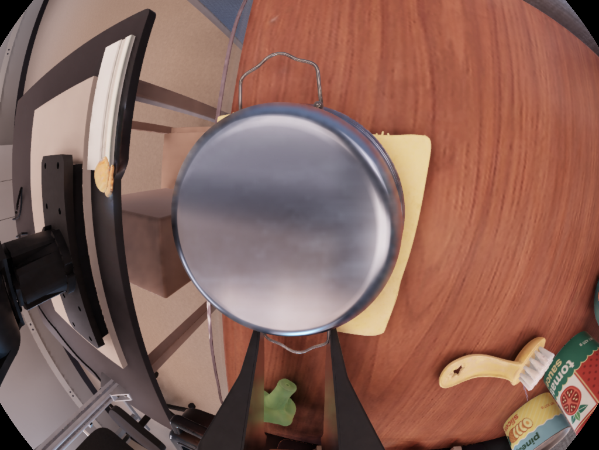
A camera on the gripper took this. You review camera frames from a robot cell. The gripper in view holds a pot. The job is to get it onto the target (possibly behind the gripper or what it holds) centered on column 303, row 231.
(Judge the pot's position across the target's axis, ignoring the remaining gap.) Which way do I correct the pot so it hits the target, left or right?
right
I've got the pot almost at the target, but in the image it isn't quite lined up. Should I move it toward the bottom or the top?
bottom
